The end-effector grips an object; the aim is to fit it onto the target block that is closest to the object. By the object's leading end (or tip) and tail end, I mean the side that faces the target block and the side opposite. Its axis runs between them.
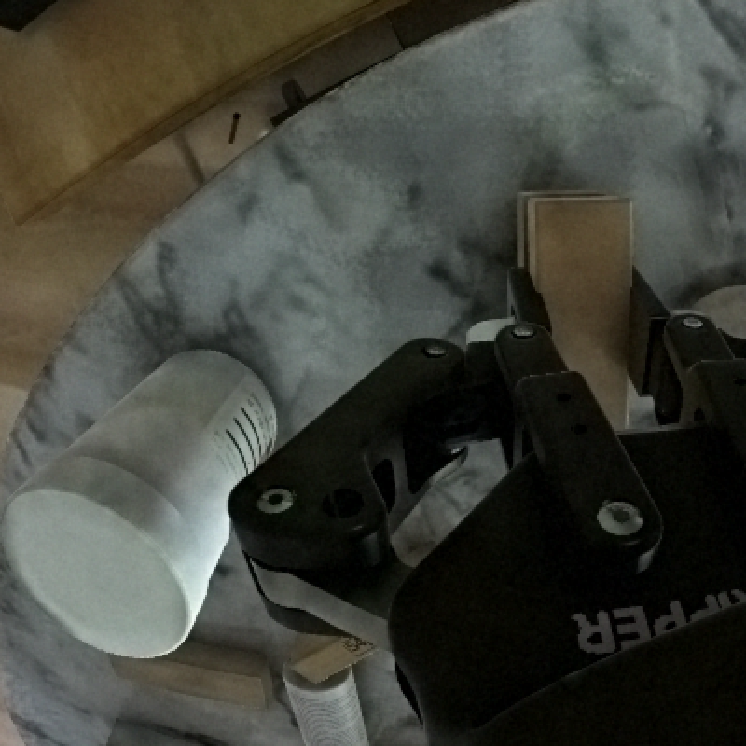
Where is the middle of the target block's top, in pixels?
[566, 319]
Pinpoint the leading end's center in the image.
[574, 333]
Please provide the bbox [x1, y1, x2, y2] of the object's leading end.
[527, 196, 617, 457]
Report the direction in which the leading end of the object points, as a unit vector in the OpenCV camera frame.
[-0.03, -0.15, 0.99]
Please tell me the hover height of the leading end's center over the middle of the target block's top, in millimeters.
12 mm
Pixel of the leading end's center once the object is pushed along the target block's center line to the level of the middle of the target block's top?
[564, 320]
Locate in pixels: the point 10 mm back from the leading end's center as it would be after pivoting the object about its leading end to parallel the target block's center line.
[582, 344]
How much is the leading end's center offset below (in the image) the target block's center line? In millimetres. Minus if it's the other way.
0
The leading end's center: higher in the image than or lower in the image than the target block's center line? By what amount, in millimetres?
0 mm
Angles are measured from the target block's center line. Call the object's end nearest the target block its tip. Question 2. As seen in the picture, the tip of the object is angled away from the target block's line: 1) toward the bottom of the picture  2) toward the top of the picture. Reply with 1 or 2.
1
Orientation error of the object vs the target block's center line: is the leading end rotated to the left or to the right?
Right
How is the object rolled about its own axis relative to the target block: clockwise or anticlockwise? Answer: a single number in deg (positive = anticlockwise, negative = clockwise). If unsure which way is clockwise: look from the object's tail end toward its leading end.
0
